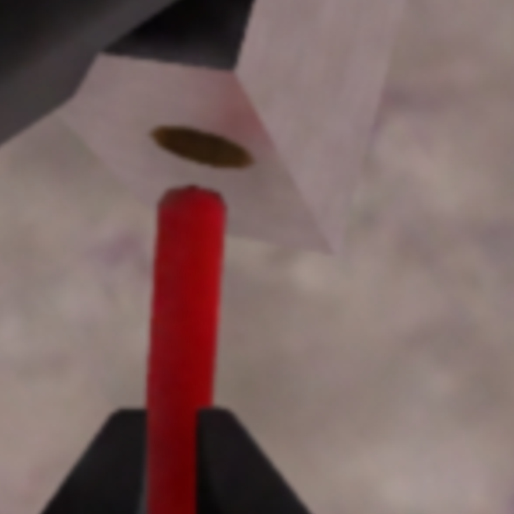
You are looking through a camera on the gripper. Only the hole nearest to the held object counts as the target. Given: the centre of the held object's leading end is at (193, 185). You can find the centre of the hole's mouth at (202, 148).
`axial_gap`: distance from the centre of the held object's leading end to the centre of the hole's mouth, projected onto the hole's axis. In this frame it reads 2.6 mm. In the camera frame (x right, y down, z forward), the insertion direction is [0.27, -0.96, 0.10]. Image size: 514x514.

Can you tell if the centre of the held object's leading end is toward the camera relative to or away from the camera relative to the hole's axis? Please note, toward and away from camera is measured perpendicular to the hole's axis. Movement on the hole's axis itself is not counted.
Away

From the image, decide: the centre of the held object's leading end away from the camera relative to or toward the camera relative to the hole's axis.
Away

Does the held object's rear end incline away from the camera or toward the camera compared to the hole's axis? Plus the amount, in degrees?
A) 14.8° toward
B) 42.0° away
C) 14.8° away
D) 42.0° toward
C

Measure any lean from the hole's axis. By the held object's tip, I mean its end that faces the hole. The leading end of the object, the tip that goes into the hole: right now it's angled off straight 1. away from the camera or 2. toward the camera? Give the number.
2
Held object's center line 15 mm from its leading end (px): (182, 348)
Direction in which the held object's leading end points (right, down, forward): [0.06, -0.99, -0.15]
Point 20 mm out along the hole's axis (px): (141, 364)
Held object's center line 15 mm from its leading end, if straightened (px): (149, 343)
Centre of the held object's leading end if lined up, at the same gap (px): (194, 176)
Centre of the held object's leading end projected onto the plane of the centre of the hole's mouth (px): (201, 157)
